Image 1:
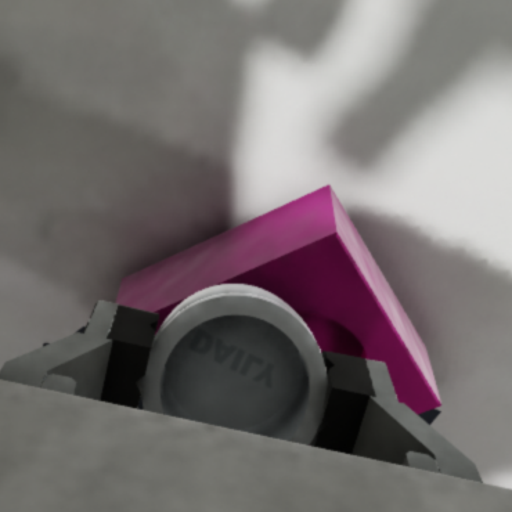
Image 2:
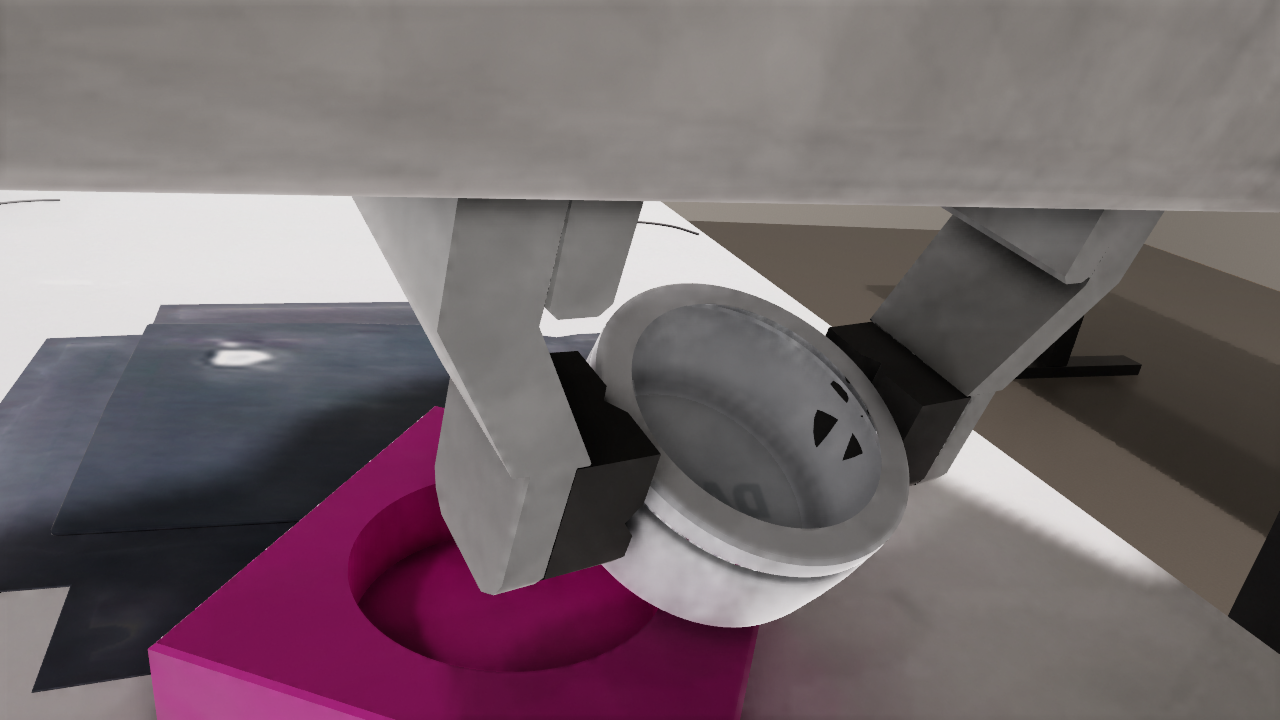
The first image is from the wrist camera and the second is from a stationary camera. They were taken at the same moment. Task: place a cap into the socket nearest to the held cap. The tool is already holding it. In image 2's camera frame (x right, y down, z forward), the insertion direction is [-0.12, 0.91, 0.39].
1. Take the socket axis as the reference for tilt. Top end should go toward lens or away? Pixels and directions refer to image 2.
away

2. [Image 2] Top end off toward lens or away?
toward

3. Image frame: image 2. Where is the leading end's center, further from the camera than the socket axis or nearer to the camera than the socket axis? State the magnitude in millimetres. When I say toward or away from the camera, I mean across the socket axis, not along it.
1 mm nearer

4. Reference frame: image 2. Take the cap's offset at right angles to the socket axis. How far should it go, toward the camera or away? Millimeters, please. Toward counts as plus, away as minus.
-1 mm

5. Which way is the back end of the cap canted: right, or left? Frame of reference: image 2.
It's canted right.

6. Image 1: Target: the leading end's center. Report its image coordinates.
(232, 361)

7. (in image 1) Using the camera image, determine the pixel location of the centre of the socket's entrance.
(288, 373)

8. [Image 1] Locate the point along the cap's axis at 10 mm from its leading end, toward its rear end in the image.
(233, 375)

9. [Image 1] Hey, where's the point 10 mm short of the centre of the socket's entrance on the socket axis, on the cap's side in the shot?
(290, 402)

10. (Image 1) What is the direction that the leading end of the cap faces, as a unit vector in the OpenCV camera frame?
[-0.04, 0.02, 1.00]

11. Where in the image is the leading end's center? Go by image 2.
(691, 493)

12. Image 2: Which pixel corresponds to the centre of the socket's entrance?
(512, 556)

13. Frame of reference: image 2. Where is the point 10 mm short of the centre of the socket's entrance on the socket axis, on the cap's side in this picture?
(517, 494)

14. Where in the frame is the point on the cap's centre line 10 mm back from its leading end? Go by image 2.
(725, 450)

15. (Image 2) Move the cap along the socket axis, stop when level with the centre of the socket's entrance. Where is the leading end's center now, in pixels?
(676, 581)

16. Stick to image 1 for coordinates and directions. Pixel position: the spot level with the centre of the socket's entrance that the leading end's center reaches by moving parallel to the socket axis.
(234, 321)

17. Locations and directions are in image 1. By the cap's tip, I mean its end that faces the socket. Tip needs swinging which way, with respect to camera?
Toward the camera.

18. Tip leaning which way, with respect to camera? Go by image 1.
Away from the camera.

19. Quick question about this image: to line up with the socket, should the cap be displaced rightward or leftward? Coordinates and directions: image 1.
It should be displaced rightward.

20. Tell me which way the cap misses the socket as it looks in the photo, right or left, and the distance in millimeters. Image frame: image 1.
Left, 14 millimeters

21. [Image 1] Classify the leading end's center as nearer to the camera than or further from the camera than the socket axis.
nearer

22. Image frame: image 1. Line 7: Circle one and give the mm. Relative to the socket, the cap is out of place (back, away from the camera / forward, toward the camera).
Forward, toward the camera, 18 mm
